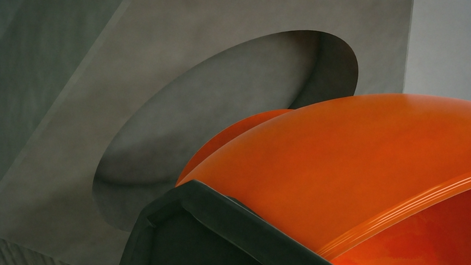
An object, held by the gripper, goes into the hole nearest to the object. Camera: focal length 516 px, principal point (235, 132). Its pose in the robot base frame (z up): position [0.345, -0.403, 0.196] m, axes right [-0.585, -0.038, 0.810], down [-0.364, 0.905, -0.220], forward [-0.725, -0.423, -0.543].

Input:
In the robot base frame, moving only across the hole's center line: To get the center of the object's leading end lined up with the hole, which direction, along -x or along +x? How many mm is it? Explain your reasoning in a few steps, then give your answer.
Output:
Move right ≈ 0.3 mm, along [-0.31, -0.53, 0.79]
Move to the far side ≈ 6.0 mm, along [-0.93, -0.01, -0.37]
x: 0.3 × -0.31 + 6.0 × -0.93 = -5.7 mm
Answer: -x, 5.7 mm

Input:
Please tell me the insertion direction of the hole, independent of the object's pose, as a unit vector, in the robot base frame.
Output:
[0.20, -0.85, -0.49]

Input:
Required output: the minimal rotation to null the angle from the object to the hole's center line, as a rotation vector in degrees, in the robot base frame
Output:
[-4, -7, 11]

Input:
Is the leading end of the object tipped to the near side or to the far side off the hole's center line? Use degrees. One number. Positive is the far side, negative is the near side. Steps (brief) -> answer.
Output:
If it were straight, the object would be seen about 67° from end-on
It's seen about 53° from end-on
Its tail end leans 67 - 53 = 14° to the near side, so its leading end points to the far side
Answer: 14

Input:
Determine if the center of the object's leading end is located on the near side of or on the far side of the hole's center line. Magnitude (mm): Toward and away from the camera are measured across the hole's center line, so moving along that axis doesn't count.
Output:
near side, 6.0 mm

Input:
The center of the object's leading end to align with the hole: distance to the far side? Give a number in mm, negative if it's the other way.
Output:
6.0
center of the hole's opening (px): (235, 146)
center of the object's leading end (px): (255, 179)
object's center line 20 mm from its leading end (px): (290, 234)
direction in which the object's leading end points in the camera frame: [-0.41, -0.62, 0.67]
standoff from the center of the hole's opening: 14.8 mm
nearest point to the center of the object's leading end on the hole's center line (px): (260, 185)
